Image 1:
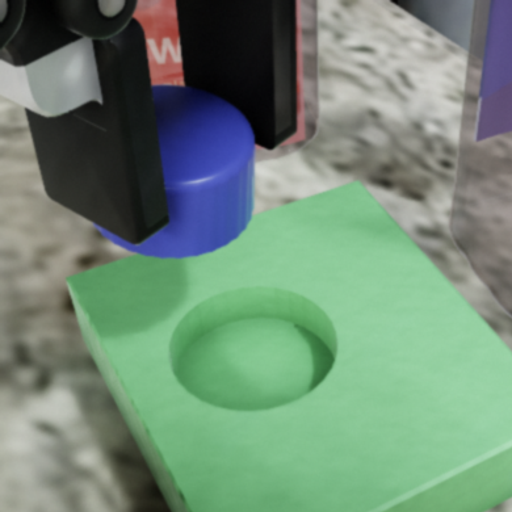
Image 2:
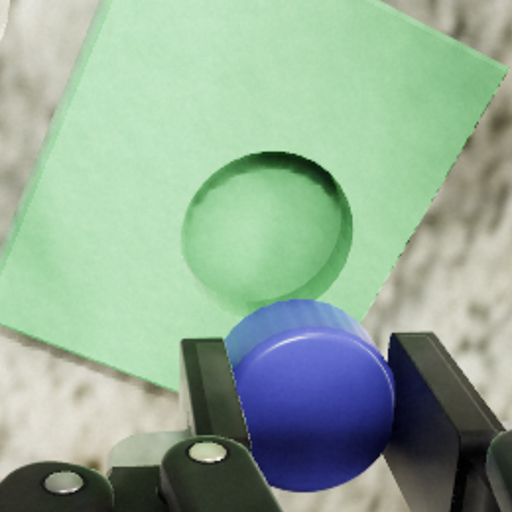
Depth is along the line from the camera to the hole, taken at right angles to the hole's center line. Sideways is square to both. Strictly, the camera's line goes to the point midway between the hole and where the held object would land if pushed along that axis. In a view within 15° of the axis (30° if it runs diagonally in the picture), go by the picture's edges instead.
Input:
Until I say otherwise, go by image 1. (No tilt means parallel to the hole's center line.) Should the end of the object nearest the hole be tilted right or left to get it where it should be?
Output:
right

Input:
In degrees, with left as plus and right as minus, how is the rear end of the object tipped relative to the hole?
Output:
-6°

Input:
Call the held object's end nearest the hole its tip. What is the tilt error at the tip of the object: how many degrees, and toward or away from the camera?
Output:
3° away from the camera

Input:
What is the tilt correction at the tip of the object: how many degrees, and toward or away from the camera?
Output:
3° toward the camera

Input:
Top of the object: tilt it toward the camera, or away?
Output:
Away

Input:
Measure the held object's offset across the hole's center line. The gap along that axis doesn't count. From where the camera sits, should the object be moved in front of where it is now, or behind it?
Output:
in front

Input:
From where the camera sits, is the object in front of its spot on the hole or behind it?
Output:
behind

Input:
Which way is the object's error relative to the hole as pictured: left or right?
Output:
Left
